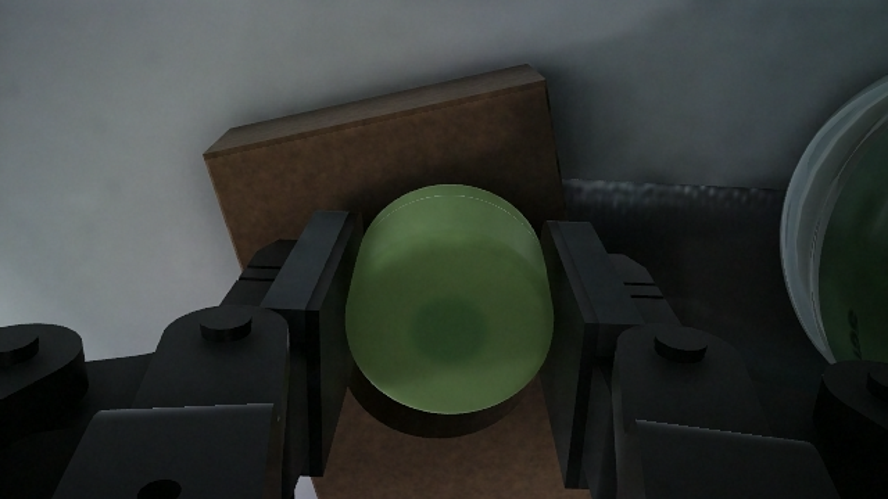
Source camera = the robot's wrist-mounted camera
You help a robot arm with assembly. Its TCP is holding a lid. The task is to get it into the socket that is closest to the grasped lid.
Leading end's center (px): [450, 272]
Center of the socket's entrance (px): [441, 353]
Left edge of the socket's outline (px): [340, 364]
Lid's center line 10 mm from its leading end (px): [449, 303]
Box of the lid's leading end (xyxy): [357, 184, 544, 351]
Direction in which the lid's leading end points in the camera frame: [0.02, -0.42, 0.91]
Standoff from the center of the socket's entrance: 5.6 mm
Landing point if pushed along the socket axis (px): [448, 259]

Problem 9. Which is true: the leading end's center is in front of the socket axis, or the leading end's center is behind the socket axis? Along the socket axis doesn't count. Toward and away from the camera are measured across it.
In front

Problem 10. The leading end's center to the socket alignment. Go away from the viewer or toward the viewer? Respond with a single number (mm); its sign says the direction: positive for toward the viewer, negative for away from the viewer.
-17.3

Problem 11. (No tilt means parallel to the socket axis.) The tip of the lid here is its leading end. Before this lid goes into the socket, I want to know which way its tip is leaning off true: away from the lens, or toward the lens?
Toward the lens

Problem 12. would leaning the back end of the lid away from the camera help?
no

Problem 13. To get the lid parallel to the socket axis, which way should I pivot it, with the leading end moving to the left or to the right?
Left
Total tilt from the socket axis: 5 degrees
